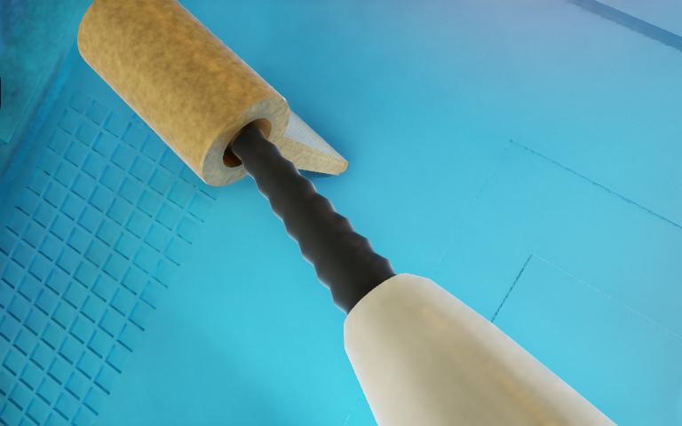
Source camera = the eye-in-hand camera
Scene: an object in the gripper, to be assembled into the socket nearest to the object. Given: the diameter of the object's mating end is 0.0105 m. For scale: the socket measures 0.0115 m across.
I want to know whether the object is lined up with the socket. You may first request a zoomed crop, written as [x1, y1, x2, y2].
[150, 40, 380, 270]
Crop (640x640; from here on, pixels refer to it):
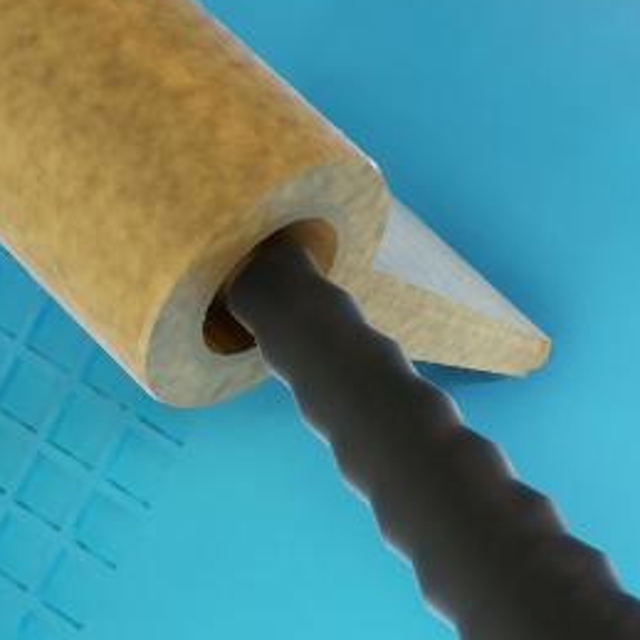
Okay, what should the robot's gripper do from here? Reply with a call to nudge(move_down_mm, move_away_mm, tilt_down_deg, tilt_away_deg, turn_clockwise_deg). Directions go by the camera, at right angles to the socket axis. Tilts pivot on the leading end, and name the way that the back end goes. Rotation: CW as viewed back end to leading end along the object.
nudge(0.2, 2.9, -6, 6, 0)
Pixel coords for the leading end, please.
(269, 282)
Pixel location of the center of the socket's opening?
(271, 287)
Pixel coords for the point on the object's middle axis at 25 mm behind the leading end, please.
(497, 562)
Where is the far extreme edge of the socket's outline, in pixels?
(299, 314)
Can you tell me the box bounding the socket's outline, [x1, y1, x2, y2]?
[203, 216, 337, 355]
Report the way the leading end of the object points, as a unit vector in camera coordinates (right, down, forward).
[-0.59, -0.70, 0.40]
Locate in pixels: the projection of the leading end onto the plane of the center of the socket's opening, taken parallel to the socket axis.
(258, 271)
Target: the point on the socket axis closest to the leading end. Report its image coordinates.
(282, 298)
